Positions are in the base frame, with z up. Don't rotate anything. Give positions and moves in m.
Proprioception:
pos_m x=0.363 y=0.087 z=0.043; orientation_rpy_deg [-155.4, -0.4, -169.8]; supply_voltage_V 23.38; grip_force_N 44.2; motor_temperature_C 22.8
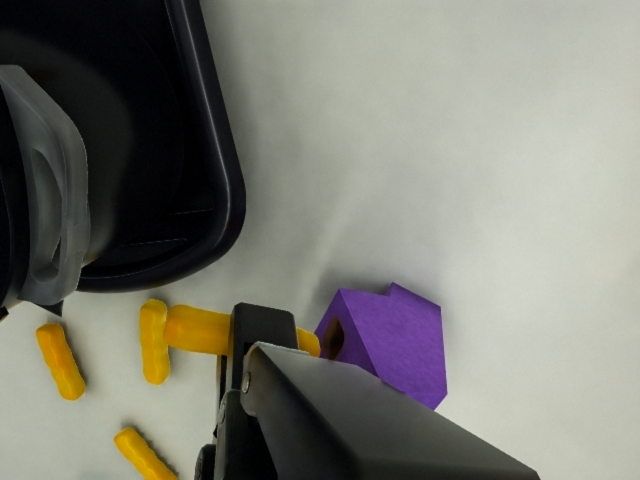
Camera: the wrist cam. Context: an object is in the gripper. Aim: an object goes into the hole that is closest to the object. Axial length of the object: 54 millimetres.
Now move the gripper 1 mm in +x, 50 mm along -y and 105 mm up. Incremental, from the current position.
x=0.001 y=-0.050 z=0.105
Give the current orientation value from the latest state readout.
[-155.4, -0.4, -169.8]
